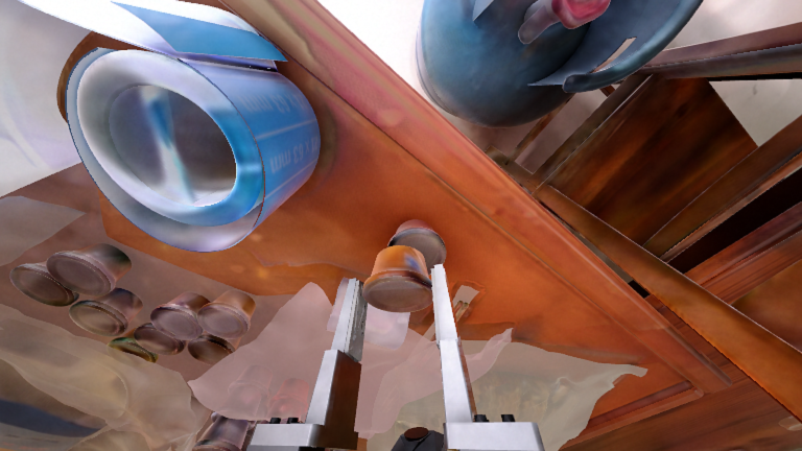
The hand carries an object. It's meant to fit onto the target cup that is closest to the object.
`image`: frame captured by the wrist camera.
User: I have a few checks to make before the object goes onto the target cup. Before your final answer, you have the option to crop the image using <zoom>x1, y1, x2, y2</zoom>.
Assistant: <zoom>340, 180, 480, 320</zoom>
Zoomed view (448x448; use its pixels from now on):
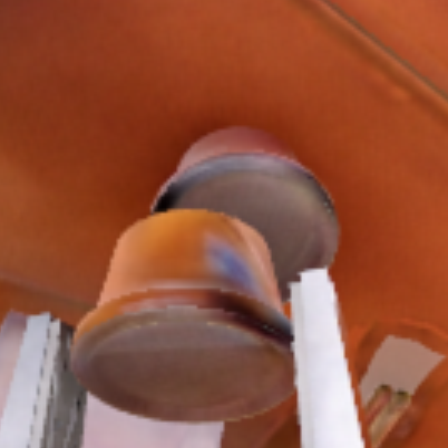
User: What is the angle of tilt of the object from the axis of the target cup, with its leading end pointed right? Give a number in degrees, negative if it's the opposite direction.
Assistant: 1
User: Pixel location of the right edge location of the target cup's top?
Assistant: (340,240)
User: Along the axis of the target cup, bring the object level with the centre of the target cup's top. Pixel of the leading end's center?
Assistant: (193,219)
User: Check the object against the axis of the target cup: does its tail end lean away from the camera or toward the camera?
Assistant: away
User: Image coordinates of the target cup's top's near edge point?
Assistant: (243,159)
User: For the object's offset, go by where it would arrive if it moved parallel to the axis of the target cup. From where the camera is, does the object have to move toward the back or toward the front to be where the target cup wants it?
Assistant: back
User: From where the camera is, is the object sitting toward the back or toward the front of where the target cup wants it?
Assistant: front
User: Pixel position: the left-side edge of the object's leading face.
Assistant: (115,254)
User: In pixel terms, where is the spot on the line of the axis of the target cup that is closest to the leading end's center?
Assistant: (245,278)
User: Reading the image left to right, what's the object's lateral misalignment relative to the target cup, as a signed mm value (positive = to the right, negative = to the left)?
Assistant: -10.4 mm
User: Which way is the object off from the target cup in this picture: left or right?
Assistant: left
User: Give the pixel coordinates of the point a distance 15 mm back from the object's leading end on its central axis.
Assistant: (190,320)
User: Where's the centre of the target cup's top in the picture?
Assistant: (243,242)
